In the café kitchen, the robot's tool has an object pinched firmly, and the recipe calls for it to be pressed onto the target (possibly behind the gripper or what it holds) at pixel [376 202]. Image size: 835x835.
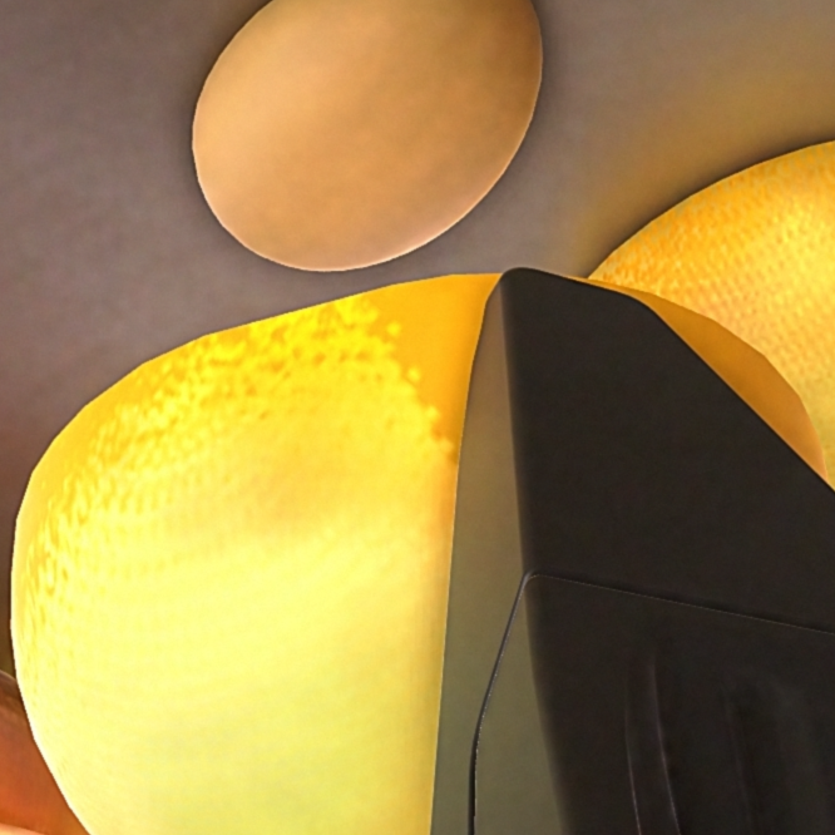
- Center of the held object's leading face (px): [423, 554]
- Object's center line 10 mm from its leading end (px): [434, 657]
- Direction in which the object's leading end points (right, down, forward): [-0.07, -0.79, 0.60]
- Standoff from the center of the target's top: 36.2 mm
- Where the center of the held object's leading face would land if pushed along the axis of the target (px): [387, 234]
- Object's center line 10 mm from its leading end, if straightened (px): [436, 661]
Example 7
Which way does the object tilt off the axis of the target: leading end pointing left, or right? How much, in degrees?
Right, 1 deg
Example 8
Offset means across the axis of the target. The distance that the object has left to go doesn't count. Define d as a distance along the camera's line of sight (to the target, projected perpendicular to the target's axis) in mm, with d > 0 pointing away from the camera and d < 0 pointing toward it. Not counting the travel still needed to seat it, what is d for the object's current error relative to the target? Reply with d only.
4.3
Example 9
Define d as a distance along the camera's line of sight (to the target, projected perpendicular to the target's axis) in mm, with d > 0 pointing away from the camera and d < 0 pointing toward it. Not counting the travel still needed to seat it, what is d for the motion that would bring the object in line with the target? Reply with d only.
-4.3
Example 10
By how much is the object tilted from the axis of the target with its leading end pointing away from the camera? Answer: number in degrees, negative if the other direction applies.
4
